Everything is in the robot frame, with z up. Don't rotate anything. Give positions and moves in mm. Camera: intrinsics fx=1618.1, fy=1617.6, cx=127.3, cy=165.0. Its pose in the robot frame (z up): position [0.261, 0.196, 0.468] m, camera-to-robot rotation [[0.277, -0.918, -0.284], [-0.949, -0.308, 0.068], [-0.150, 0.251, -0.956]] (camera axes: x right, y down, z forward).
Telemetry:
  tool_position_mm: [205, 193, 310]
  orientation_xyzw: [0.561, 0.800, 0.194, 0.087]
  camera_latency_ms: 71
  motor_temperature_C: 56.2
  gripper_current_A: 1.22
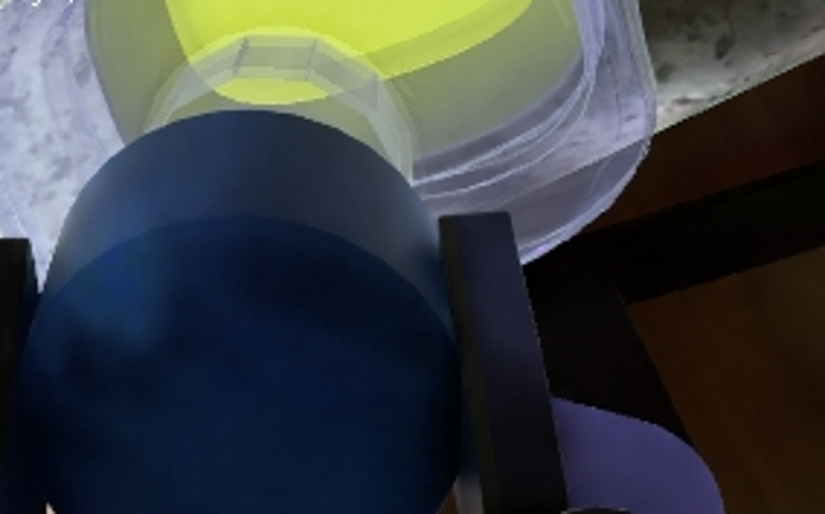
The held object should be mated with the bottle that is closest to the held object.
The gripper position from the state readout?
[205, 193, 310]

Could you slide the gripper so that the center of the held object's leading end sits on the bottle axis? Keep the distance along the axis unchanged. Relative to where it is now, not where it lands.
[0, 0, 0]

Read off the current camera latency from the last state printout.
71 ms
